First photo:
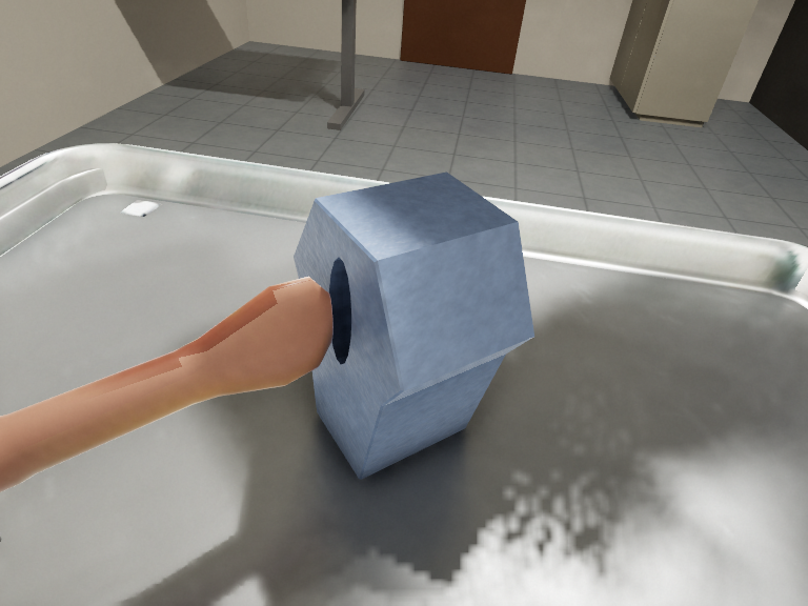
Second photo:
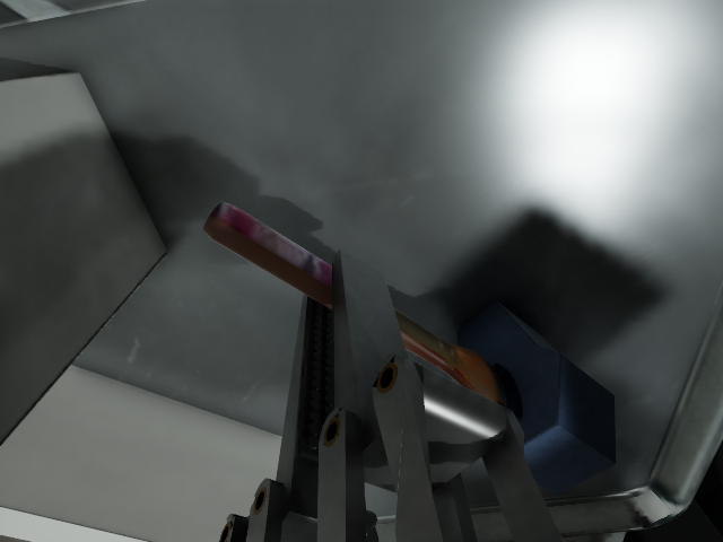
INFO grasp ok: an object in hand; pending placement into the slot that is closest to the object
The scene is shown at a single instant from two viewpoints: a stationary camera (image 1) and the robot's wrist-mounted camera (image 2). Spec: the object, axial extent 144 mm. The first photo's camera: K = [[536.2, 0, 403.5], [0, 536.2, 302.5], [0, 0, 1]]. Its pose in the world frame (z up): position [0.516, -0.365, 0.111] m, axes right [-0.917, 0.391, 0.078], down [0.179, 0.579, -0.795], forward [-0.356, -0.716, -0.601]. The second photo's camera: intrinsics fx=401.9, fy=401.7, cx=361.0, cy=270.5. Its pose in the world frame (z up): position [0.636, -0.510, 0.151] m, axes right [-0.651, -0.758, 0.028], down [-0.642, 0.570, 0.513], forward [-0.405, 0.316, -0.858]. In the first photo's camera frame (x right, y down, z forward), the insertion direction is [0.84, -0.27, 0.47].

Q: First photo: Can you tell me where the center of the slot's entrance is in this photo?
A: (339,314)
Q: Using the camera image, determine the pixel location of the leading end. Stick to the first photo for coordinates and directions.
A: (330,318)
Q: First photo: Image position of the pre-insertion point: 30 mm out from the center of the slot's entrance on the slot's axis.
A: (225,350)
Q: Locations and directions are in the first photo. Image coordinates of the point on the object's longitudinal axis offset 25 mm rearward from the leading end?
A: (237,356)
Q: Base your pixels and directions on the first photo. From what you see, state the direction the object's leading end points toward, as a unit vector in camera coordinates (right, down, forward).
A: [0.80, -0.34, 0.49]
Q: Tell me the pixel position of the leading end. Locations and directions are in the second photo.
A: (500,389)
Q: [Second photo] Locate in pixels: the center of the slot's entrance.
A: (505,391)
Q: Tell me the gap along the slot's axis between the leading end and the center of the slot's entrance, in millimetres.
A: 3.0
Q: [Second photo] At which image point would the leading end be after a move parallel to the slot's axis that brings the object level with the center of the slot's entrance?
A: (504,392)
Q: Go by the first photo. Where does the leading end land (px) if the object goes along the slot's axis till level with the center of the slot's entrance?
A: (340,314)
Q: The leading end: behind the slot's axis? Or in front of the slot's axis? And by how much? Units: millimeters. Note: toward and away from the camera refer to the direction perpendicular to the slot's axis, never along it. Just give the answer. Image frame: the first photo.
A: 0.4 mm in front
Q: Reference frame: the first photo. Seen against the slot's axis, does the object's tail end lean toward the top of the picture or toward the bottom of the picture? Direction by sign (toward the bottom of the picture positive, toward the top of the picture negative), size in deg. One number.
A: 4
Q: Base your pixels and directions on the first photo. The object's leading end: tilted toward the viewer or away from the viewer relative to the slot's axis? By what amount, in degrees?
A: 1° away
